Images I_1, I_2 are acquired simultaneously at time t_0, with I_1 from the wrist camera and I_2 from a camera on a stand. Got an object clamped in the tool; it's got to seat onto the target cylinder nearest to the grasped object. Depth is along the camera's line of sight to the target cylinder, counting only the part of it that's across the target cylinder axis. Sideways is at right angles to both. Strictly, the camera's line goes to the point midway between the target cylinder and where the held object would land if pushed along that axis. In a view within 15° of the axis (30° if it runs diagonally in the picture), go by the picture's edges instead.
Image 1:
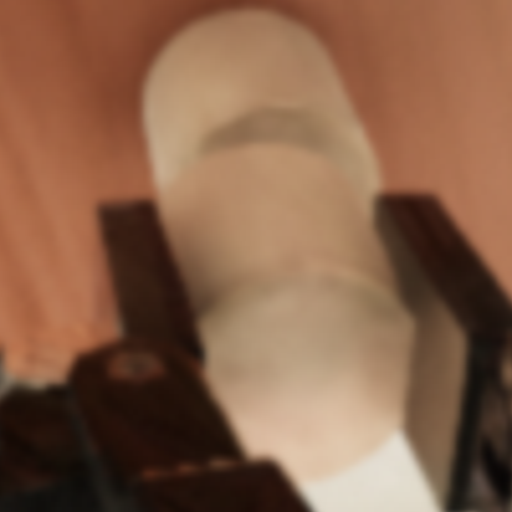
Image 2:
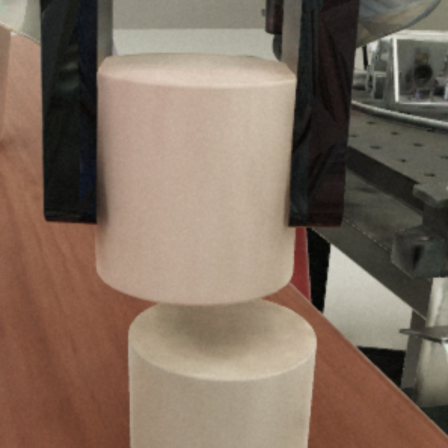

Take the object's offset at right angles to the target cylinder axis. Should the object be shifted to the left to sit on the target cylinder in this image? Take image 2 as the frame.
No
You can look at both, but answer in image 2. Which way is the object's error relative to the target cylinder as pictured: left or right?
Left
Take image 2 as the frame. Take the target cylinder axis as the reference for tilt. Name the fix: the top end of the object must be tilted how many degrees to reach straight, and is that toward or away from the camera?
2 degrees toward the camera
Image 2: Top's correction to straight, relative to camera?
2° toward the camera.
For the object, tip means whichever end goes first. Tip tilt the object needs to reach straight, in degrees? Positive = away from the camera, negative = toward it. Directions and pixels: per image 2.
+2°
